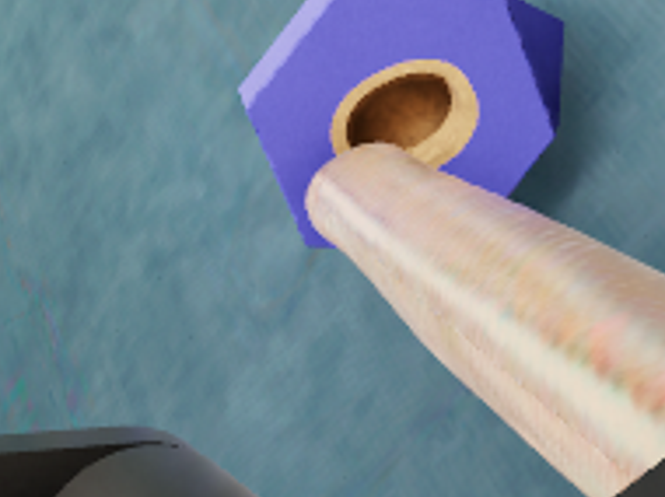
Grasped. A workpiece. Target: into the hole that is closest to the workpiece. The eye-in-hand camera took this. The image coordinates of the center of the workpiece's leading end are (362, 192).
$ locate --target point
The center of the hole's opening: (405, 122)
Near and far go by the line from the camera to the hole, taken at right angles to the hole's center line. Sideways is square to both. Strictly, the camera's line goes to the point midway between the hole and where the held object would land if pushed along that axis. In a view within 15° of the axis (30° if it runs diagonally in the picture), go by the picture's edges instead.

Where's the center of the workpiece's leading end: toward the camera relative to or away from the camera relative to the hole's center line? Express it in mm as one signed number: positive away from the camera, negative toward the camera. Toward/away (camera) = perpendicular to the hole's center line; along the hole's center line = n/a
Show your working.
Leading end at (362, 192), hole at (405, 122)
Gap along the axis ≈ 4.1 mm
Pushed straight in, it lands at (359, 186)
Its miss has a component of 30.2 px away from the camera
Scale that way ≈ 3.95 px/mm
Offset = 30.2 / 3.95 = 7.6 mm
Answer: 7.6
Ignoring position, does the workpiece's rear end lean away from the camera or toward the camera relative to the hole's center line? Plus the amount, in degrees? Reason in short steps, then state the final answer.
Leading end at (362, 192)
50 mm back along its center line: (407, 225)
If it were straight, that would be at (410, 284)
The difference has a component of 48.3 px toward the camera
At about 4.65 px/mm, that's 48.3 / 4.65 = 10.4 mm
Its rear end leans asin(10.4 / 50) = 12° that way, so its leading end points away from the camera
Answer: toward, 12°
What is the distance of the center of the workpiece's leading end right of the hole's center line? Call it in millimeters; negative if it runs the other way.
-16.9
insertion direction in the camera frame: [-0.17, -0.23, 0.96]
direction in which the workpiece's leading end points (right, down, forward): [-0.16, 0.00, 0.99]
